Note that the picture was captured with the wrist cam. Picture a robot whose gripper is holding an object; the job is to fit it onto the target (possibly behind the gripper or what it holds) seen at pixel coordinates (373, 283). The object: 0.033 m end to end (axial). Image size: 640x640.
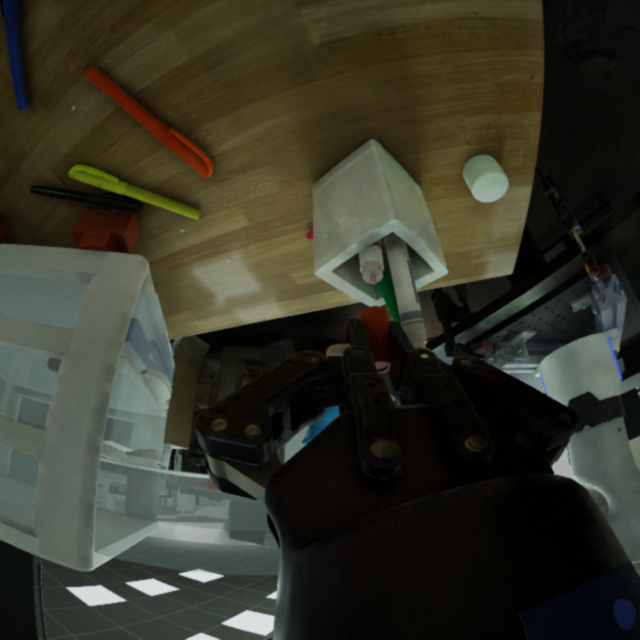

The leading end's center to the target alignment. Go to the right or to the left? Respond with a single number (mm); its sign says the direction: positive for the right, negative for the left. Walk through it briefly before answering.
Leading end at x=373, y=314, target at x=373, y=283
Gap along the axis ≈ 18.7 mm
Pushed straight on, it lands at x=370, y=287
Its miss has a component of 3.8 px to the left
Scale that way ≈ 1.73 px/mm
Offset = 3.8 / 1.73 = 2.2 mm
Answer: 2.2
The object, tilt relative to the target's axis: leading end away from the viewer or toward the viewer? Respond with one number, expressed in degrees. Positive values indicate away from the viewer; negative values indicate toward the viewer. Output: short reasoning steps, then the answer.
If it were straight, the object would be seen about 60° from end-on
It's seen about 53° from end-on
Its back end leans 60 - 53 = 7° toward the viewer, so its leading end points away from the viewer
Answer: 7
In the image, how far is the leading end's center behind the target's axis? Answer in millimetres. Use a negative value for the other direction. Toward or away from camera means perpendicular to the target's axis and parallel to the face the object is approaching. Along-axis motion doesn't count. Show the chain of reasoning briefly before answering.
Leading end at x=373, y=314, target at x=373, y=283
Gap along the axis ≈ 18.7 mm
Pushed straight on, it lands at x=370, y=287
Its miss has a component of 3.6 px away from the viewer
Scale that way ≈ 1.01 px/mm
Offset = 3.6 / 1.01 = 3.6 mm
Answer: 3.6
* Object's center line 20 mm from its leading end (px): x=376, y=345
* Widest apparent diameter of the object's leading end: 29 px
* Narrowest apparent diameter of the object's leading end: 18 px
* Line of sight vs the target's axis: 54 deg
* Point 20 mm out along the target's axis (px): x=377, y=313
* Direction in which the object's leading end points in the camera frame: [0.02, -0.80, 0.60]
